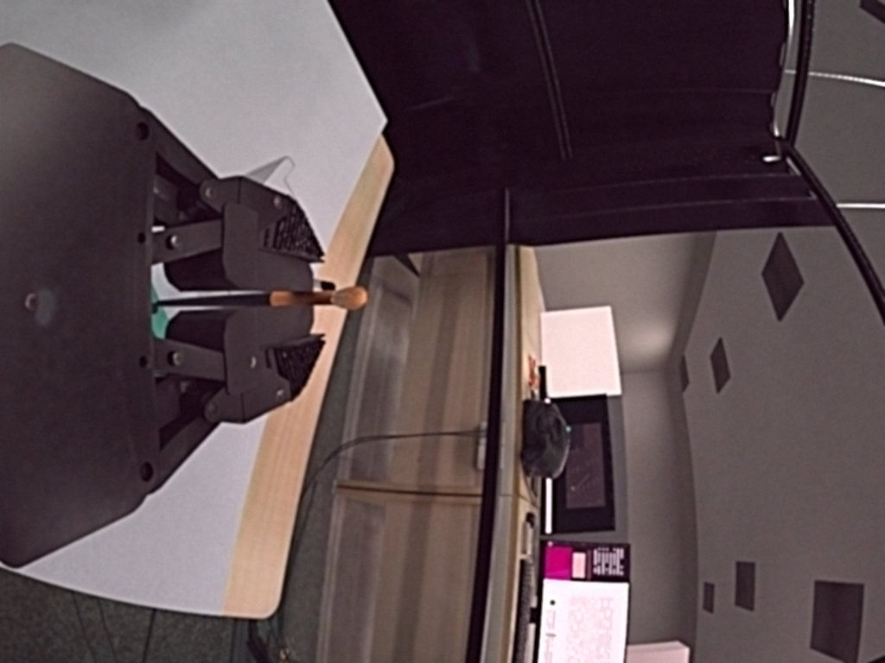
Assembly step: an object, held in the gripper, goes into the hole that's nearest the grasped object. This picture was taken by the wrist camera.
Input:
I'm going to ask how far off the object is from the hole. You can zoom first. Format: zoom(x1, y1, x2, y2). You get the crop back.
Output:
zoom(120, 260, 220, 360)
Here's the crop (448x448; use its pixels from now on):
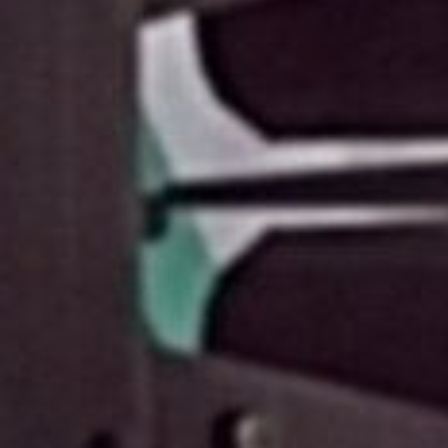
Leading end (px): (164, 195)
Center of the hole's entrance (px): (150, 217)
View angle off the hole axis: 32°
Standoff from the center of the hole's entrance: 5.0 mm
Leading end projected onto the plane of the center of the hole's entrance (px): (147, 200)
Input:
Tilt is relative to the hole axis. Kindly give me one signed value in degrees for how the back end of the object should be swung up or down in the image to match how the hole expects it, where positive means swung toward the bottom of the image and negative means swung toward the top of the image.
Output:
-6°
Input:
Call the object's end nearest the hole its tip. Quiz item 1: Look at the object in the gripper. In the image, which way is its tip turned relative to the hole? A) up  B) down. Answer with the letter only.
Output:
A
